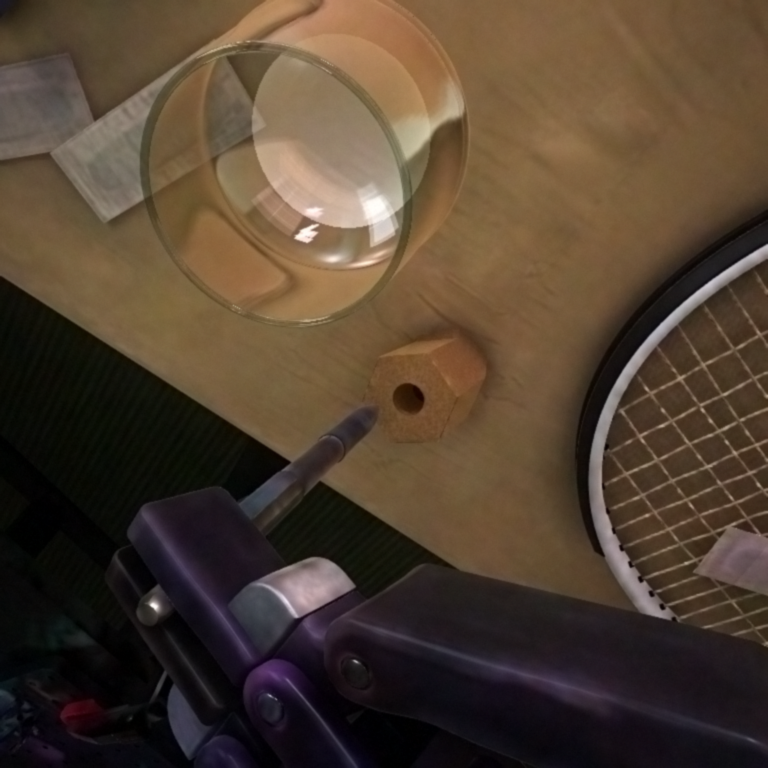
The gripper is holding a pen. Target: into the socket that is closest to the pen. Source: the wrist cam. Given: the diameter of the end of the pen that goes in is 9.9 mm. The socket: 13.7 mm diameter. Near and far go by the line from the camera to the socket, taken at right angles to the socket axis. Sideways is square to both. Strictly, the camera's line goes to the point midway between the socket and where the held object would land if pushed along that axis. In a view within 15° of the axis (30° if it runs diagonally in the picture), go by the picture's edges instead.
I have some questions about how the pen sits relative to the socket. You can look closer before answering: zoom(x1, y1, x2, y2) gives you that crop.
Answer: zoom(310, 350, 440, 480)
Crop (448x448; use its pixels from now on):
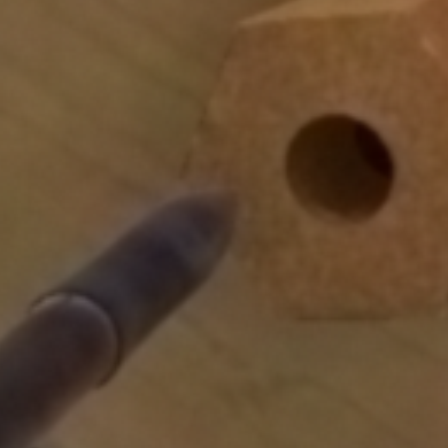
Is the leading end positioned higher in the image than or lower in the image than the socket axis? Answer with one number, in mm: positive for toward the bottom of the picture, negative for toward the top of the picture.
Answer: -4
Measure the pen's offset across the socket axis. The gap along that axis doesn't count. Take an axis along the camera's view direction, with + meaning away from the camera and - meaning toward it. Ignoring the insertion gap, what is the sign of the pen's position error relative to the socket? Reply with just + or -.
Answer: +
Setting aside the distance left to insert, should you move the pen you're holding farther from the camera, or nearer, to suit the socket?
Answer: Nearer
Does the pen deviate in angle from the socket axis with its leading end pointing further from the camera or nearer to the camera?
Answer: Further
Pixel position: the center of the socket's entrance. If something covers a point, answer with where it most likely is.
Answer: (338, 170)
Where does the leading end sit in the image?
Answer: (233, 195)
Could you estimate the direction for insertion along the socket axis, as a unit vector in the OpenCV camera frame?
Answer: [0.40, -0.20, 0.89]
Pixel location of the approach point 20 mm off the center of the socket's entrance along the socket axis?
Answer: (272, 212)
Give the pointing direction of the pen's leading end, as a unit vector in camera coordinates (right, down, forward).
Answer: [0.28, -0.23, 0.93]
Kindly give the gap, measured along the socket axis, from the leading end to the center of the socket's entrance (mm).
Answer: 16 mm
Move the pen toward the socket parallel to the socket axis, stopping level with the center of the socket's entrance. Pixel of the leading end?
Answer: (287, 163)
